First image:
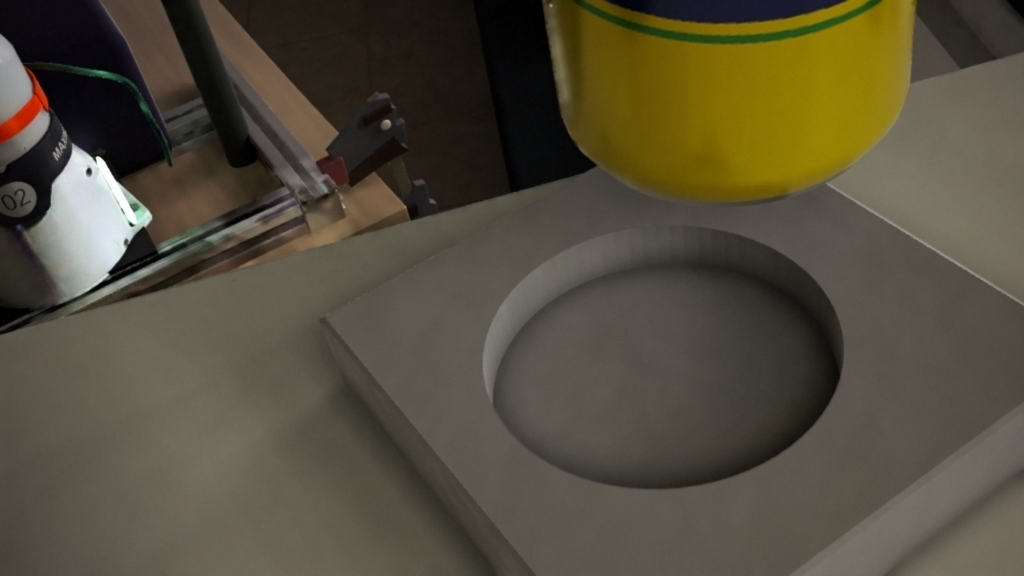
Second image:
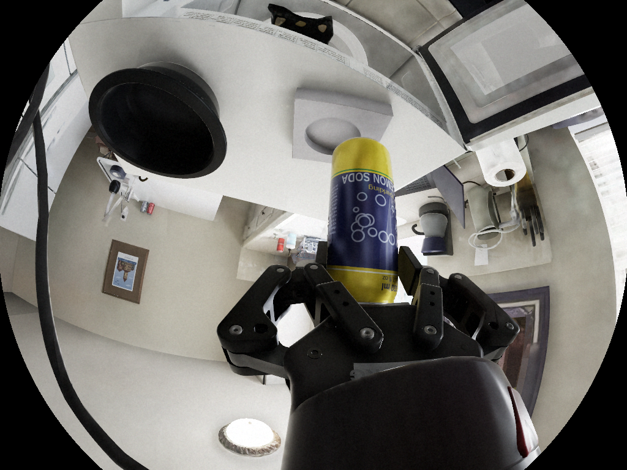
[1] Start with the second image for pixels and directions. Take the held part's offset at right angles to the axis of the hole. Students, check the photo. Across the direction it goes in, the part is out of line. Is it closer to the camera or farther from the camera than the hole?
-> Closer
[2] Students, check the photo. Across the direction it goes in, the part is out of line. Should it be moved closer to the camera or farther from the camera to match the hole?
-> Farther
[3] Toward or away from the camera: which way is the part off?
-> Toward the camera
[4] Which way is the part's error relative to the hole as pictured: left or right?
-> Right
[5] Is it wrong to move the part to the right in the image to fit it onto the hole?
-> Yes
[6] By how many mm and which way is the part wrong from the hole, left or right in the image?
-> 30.5 mm right
